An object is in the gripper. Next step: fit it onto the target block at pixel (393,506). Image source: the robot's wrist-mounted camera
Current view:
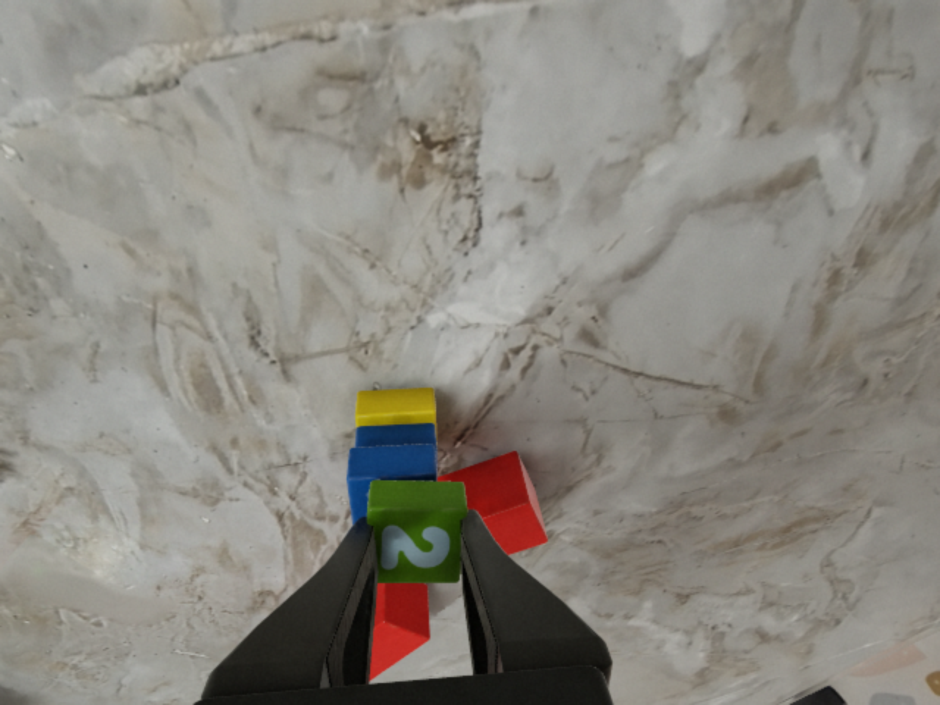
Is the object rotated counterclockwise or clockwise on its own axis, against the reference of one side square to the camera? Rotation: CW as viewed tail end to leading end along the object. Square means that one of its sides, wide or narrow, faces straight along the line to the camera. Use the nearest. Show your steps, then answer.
Across its leading end, its midline runs from (369,515) to (460,517)
Square to the camera, that would run from (369,517) to (460,515)
So it's rolled about 3° clockwise
So: clockwise
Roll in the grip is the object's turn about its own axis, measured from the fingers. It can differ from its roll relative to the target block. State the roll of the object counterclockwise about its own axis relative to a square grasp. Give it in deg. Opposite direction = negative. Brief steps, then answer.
Across its leading end, its midline runs from (369,515) to (460,517)
Square in the fingers, that would run from (369,519) to (460,513)
So it's rolled about 6° clockwise
So: -6
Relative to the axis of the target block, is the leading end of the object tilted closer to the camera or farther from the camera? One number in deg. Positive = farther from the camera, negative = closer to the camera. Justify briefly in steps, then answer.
If it were straight, the object would be seen about 51° from end-on
It's seen about 40° from end-on
Its tail end leans 51 - 40 = 11° closer to the camera, so its leading end points farther from the camera
So: 11
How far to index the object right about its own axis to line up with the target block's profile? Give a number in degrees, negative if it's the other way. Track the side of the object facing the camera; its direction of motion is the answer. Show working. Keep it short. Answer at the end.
Across its leading end, its midline runs from (369,515) to (460,517)
Matched to the target block, that would run from (369,519) to (460,513)
So it's rolled about 5° right
So: -5
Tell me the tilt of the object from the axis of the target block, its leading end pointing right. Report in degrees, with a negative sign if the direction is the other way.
1
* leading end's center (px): (415,516)
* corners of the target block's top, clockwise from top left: (344,479), (436,473), (437,531), (353,537)
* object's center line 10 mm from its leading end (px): (415,538)
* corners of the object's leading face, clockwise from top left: (370,477), (464,479), (456,551), (368,551)
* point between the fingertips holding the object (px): (415,527)
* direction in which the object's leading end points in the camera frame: [-0.09, -0.40, 0.91]
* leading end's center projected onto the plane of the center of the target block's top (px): (415,504)
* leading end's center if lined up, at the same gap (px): (393,518)
